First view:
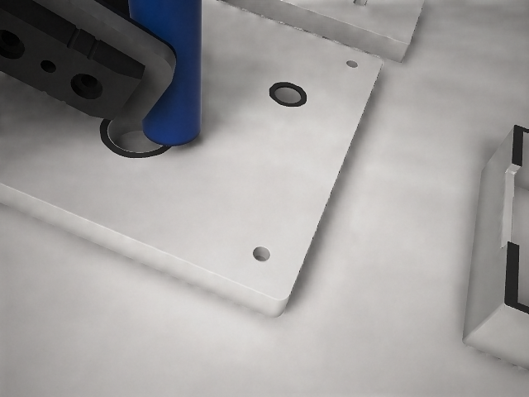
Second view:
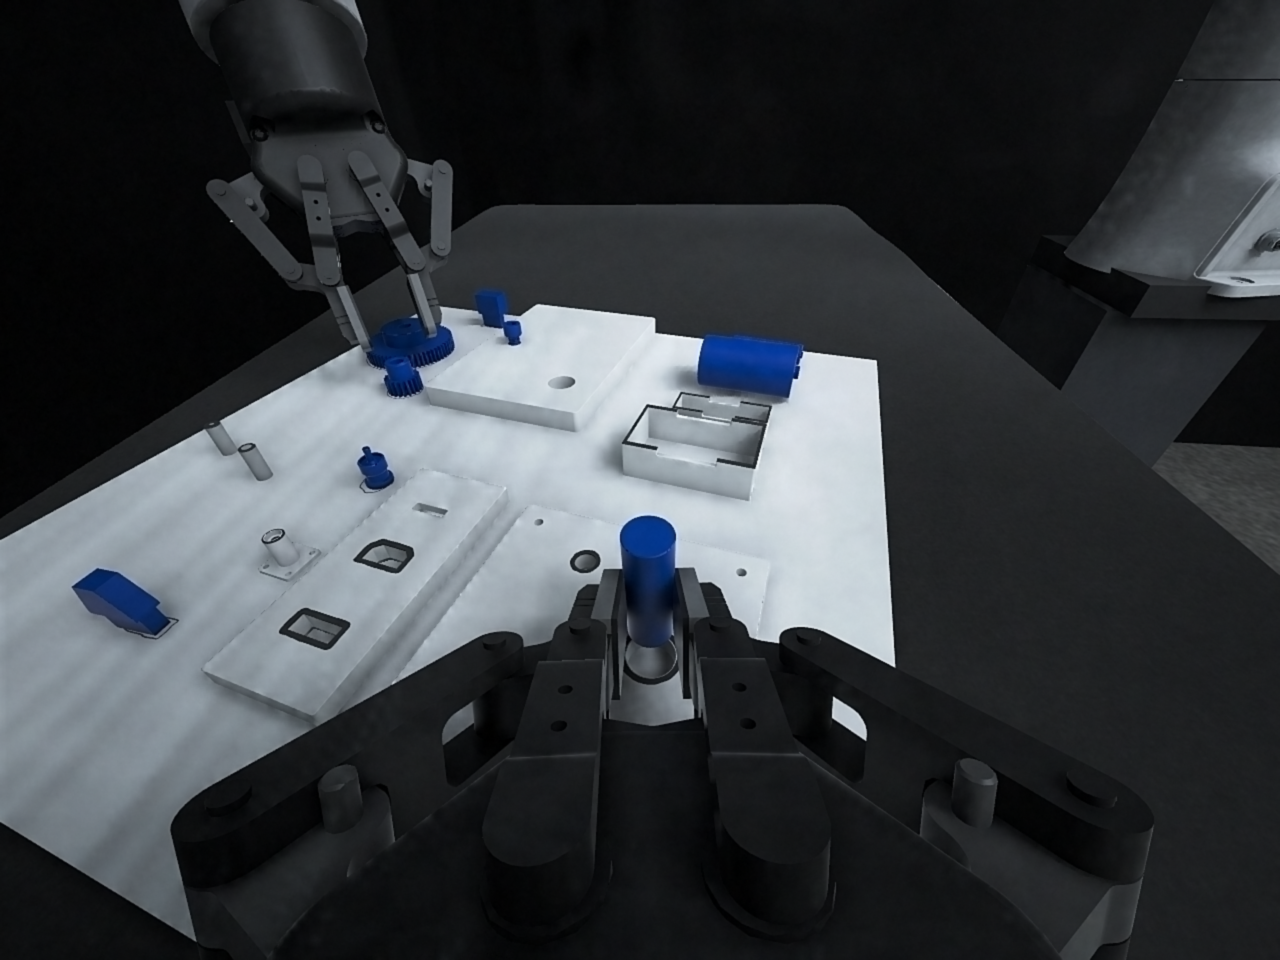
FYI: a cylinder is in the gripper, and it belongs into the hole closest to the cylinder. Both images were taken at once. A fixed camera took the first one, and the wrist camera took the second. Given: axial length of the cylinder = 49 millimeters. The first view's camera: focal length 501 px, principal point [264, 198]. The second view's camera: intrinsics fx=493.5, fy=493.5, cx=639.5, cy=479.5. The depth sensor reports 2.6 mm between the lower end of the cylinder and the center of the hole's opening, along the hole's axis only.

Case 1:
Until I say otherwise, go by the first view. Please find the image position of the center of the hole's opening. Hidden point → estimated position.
[139, 130]
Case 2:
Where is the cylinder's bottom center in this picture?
[172, 127]
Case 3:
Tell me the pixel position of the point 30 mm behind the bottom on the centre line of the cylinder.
[166, 29]
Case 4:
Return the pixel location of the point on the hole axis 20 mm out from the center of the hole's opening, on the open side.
[137, 70]
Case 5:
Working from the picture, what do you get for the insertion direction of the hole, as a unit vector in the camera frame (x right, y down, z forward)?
[-0.16, 0.64, 0.76]
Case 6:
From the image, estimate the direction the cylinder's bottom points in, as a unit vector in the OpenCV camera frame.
[-0.10, 0.66, 0.75]
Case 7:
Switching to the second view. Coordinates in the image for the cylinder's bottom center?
[650, 627]
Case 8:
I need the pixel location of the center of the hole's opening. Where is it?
[650, 654]
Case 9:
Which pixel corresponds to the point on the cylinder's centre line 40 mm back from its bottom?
[648, 555]
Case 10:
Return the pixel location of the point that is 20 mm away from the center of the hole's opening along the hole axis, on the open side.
[650, 619]
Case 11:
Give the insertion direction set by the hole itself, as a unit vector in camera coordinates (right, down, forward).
[0.01, 0.78, 0.63]
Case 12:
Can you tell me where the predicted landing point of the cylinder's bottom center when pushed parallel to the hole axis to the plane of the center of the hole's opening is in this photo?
[650, 631]
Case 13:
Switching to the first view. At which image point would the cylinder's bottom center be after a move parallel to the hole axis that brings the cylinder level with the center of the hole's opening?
[171, 134]
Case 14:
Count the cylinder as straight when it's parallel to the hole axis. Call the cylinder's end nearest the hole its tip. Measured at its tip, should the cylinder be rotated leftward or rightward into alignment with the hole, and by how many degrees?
Leftward, 3°
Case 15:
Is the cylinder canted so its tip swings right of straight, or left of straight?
Right
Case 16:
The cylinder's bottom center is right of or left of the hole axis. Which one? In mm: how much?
Right, 8.8 mm
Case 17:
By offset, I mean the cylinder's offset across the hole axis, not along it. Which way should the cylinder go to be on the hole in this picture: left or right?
left
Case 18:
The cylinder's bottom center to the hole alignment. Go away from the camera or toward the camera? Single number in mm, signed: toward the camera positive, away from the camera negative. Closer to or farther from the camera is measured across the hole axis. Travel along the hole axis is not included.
-1.5
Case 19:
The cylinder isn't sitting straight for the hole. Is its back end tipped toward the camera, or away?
Away
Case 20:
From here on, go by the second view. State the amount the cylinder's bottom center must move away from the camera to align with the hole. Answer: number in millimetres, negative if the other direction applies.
-8.9
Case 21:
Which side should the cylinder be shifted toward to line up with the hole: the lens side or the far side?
the lens side
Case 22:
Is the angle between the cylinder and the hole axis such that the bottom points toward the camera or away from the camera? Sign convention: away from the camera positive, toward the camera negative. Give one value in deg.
3
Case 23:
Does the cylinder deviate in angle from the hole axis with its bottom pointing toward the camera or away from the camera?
Away
